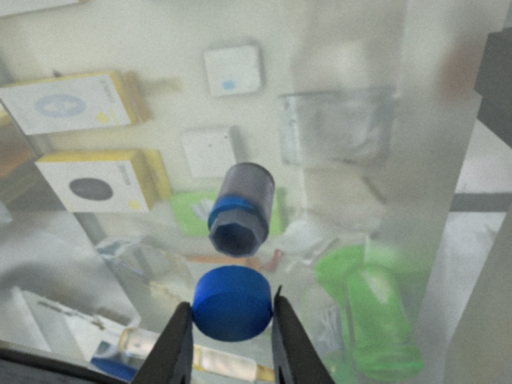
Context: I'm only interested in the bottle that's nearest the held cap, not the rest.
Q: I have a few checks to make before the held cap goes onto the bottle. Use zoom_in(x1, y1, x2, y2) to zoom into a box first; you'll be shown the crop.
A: zoom_in(150, 194, 340, 384)
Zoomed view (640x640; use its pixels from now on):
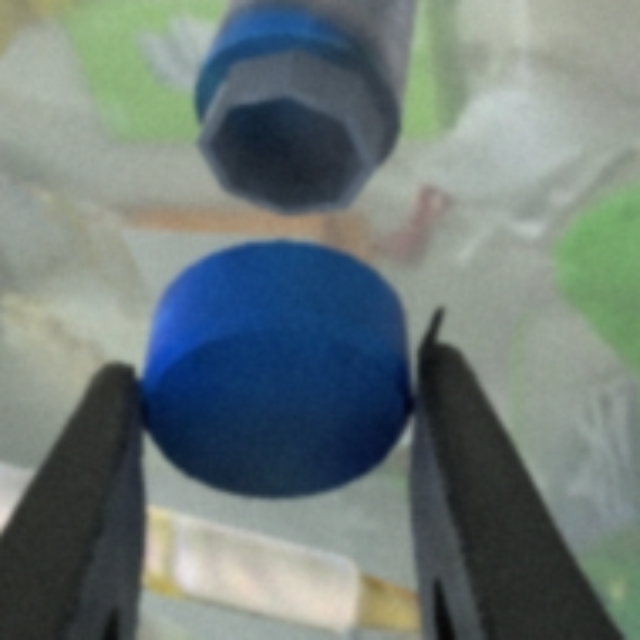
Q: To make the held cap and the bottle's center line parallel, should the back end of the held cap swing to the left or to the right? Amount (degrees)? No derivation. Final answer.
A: left, 8°
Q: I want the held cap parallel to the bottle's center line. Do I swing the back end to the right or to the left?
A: left
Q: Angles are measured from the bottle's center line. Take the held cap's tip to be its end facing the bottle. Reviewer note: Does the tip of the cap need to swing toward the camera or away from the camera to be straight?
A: The tip needs to swing 9° toward the camera.
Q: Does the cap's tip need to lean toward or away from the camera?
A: It needs to lean toward the camera.
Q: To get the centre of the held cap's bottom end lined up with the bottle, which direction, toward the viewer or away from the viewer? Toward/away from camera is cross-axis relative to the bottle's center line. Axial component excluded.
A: toward
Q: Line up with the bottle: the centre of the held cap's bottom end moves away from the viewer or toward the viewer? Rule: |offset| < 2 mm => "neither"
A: toward
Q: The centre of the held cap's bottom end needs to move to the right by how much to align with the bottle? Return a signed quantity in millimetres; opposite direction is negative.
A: -4
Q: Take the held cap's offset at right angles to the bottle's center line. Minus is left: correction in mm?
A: -4 mm
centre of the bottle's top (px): (285, 156)
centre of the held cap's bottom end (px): (280, 335)
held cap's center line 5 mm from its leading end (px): (278, 376)
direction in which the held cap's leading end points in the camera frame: [-0.04, -0.50, 0.87]
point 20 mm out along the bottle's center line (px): (248, 304)
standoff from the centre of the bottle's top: 19 mm
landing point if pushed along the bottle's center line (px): (310, 193)
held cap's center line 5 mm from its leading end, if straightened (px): (270, 379)
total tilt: 12°
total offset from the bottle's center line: 6 mm
